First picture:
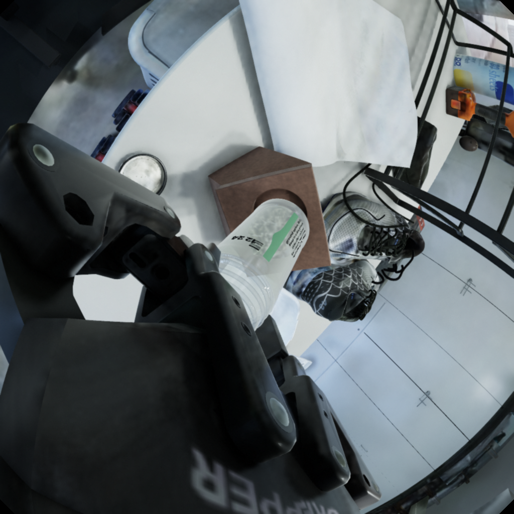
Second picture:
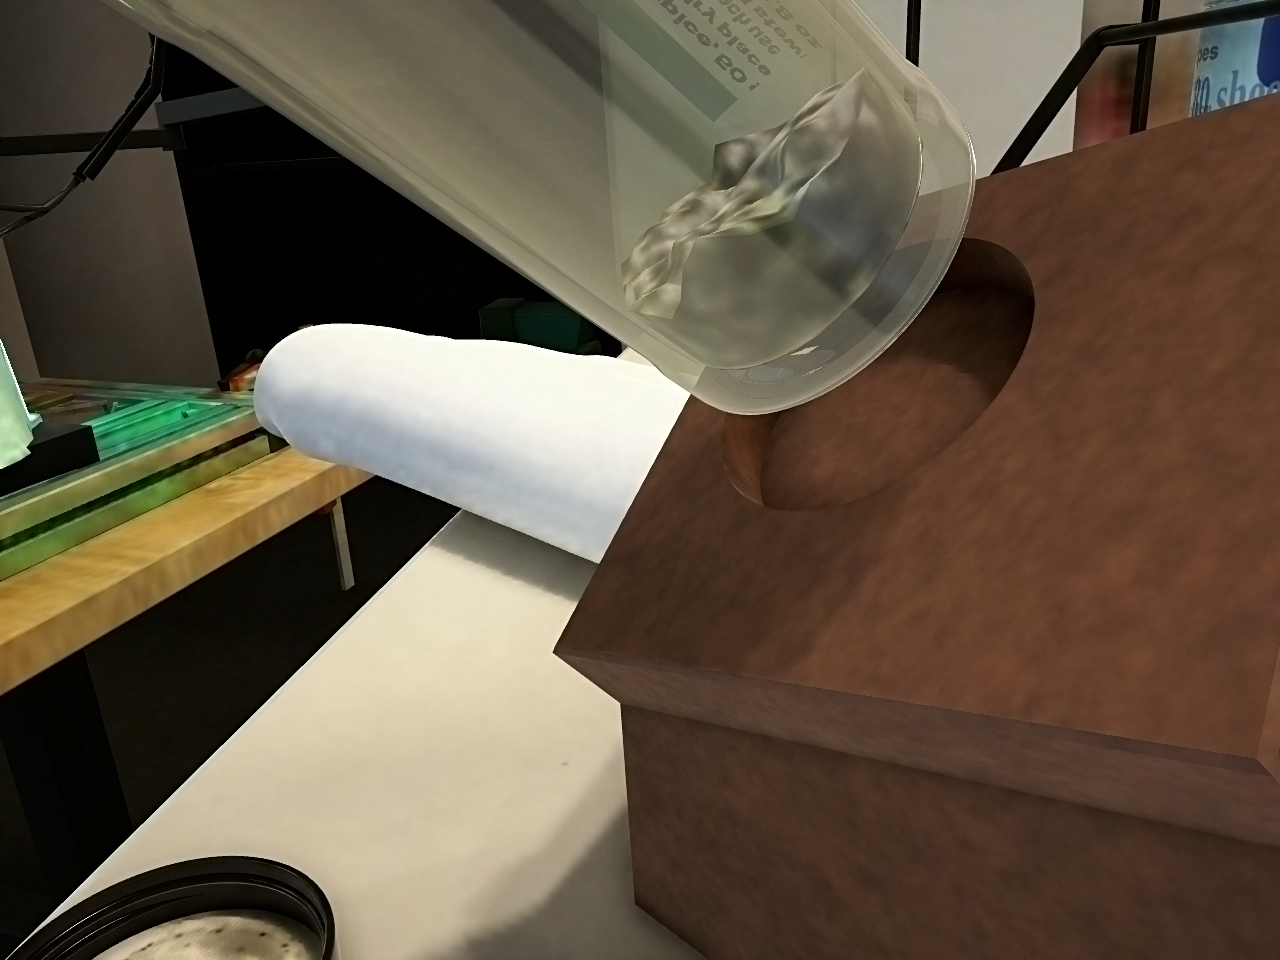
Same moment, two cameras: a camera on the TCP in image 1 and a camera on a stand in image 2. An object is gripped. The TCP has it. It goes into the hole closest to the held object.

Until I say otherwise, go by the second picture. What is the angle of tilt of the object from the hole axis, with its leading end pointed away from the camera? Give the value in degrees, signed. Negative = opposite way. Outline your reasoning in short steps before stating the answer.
If it were straight, the object would be seen about 62° from end-on
It's seen about 55° from end-on
Its back end leans 62 - 55 = 7° nearer to the camera, so its leading end points further from the camera
Answer: 7
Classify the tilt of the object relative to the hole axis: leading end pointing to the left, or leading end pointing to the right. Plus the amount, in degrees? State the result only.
9 degrees right
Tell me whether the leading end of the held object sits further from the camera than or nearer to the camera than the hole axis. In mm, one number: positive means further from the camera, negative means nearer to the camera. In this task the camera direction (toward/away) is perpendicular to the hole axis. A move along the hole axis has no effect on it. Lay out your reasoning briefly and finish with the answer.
The second picture: leading end at (816, 257), hole at (862, 367)
The first picture: leading end at (281, 225), hole at (279, 215)
Let g be the gap along the axis, d the offset away from the second picture's camera, and s the offset to the right in the second picture
s ≈ 4.2 mm
In the second picture it looks 15.2 mm out along the axis: 0.83 g + 0.56 d - 0.01 s = 15.2
In the first picture it looks 7.4 mm out along the axis: 0.38 g - 0.9 d + 0.21 s = 7.4
Solving: g = 18.1 mm, d = 0.4 mm
Answer: 0.4
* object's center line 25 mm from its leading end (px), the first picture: (270, 240)
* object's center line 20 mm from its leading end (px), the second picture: (714, 168)
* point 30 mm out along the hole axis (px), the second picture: (739, 214)
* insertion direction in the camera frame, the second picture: [0.63, 0.59, 0.50]
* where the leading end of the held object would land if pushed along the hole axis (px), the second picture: (886, 347)
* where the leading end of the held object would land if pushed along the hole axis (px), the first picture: (283, 217)
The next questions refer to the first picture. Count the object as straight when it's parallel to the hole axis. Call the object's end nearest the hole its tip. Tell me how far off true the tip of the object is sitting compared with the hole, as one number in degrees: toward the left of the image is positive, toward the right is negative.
-11°
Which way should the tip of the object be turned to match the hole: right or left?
Left
